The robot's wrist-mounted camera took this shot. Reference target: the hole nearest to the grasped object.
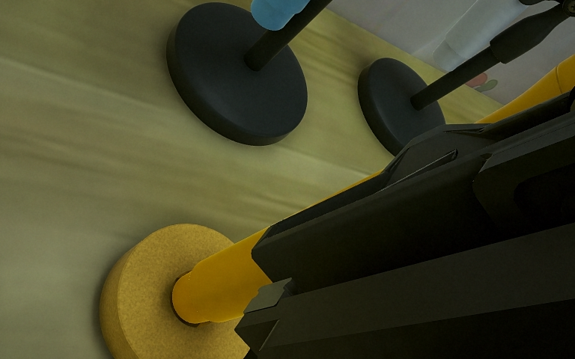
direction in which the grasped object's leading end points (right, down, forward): [-0.69, 0.38, 0.62]
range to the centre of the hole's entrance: 25.6 cm
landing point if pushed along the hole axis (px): (188, 300)

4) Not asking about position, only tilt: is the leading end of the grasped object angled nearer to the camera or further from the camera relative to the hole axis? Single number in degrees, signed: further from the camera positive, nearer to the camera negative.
-7
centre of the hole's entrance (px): (196, 298)
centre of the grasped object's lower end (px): (192, 298)
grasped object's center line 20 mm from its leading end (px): (217, 289)

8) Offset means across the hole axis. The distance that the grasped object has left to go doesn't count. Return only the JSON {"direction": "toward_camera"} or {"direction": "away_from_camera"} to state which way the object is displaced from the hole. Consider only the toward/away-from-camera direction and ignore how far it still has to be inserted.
{"direction": "toward_camera"}

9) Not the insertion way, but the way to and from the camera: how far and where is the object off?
4.6 mm too close to the camera
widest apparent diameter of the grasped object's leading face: 50 px
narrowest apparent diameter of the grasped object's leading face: 41 px
